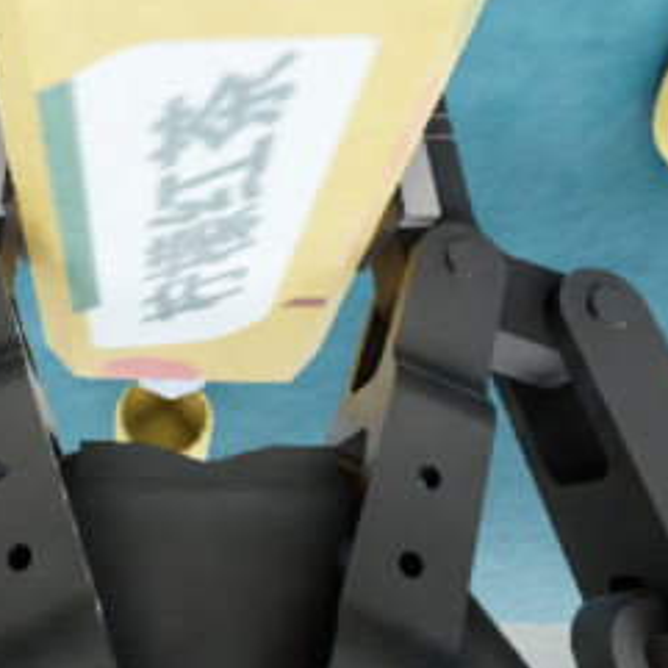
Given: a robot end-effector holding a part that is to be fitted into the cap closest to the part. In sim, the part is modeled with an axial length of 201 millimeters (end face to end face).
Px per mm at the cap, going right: 3.3
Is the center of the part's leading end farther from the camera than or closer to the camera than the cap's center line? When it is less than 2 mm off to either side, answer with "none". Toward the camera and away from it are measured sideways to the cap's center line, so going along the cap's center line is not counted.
Farther
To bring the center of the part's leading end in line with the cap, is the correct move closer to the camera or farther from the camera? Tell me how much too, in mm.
Closer, 3 mm
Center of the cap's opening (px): [164, 413]
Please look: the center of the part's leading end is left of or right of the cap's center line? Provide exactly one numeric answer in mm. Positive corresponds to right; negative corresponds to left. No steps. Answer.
1
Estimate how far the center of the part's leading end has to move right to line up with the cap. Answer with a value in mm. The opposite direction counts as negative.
-1
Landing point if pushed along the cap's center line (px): [167, 403]
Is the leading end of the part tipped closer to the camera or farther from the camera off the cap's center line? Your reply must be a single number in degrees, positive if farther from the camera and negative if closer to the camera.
10.5
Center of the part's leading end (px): [171, 357]
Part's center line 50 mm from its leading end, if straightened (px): [183, 233]
